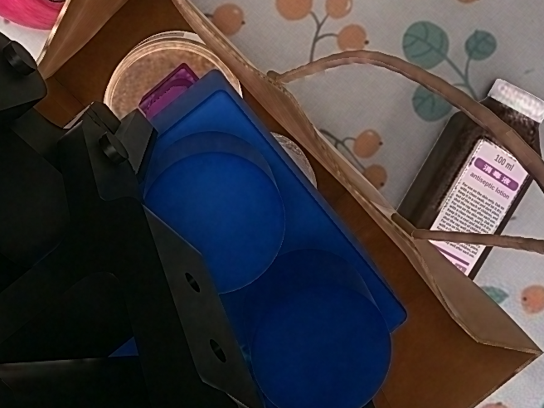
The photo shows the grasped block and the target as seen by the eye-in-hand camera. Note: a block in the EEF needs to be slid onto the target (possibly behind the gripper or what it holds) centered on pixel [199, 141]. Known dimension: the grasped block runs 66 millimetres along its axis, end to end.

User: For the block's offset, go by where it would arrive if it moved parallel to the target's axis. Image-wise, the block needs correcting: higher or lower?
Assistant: Lower

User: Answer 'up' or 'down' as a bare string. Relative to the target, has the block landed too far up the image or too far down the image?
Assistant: up
